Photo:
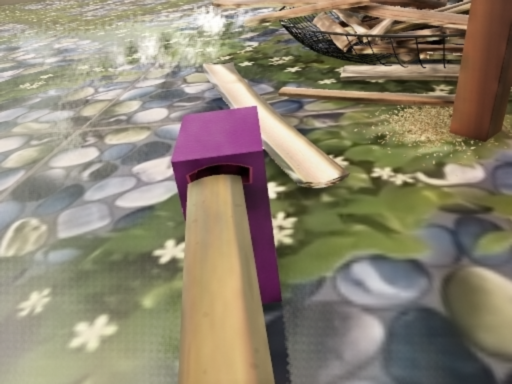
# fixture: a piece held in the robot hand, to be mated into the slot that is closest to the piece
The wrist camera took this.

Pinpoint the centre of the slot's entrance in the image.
[219, 175]
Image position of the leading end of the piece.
[214, 182]
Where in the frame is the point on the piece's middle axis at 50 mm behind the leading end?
[219, 257]
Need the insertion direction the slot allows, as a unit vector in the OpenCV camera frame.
[-0.04, -0.48, 0.87]
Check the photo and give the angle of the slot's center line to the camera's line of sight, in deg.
27°
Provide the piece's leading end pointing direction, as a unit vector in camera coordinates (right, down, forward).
[-0.10, -0.49, 0.86]
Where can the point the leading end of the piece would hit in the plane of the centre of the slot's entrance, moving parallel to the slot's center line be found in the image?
[215, 180]
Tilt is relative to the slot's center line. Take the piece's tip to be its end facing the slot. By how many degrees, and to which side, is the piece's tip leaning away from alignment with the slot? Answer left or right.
3 degrees, left
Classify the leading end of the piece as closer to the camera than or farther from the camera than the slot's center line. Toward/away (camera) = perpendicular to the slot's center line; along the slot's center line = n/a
Farther
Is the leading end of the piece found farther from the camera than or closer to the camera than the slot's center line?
Farther
